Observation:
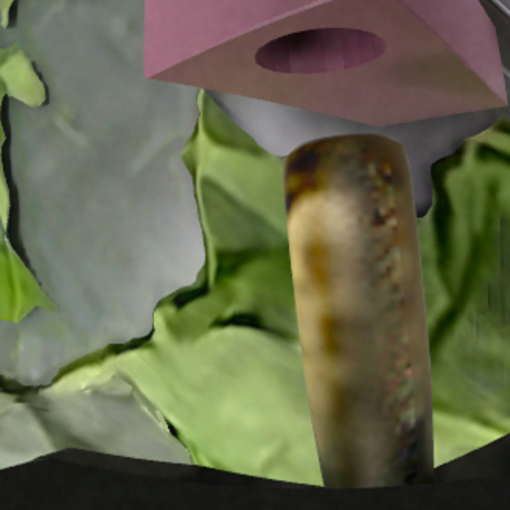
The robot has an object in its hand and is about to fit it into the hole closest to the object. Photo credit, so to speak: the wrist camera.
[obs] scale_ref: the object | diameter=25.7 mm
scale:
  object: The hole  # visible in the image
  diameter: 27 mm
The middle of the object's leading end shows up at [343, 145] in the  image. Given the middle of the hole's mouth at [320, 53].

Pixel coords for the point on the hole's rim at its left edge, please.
[255, 61]
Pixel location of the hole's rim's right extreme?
[386, 47]
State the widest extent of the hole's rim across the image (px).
132 px
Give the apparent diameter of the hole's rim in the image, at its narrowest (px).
44 px
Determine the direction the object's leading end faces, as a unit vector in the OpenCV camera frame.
[-0.11, -0.99, 0.04]
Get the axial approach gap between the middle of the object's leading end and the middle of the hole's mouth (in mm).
19 mm
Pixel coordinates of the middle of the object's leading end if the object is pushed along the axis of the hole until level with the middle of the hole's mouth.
[334, 55]
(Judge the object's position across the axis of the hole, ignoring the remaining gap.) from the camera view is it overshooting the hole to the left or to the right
to the right
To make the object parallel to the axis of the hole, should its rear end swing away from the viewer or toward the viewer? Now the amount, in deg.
Away, 5 degrees
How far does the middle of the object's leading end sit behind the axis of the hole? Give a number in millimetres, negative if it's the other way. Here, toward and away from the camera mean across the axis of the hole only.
2
